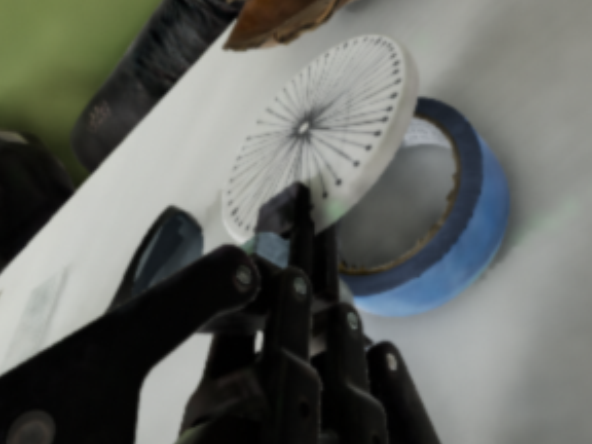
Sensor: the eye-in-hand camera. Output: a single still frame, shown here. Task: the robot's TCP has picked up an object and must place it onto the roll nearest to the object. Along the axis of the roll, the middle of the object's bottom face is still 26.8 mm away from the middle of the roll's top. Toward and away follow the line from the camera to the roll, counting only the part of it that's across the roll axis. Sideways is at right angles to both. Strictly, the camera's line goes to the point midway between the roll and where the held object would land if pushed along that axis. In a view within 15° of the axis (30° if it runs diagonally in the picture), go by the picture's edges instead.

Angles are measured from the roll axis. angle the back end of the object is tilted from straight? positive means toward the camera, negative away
-7°

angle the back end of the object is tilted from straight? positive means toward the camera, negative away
-7°

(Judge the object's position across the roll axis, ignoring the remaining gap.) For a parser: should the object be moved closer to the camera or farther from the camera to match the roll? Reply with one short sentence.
It should be moved closer to the camera.

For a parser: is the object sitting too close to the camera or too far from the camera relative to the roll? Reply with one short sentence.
It is too far from the camera.
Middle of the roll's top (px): (373, 186)
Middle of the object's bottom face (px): (315, 139)
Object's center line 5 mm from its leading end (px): (307, 132)
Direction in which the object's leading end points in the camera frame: [0.67, 0.56, 0.49]
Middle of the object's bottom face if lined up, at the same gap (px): (335, 155)
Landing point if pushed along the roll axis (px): (352, 169)
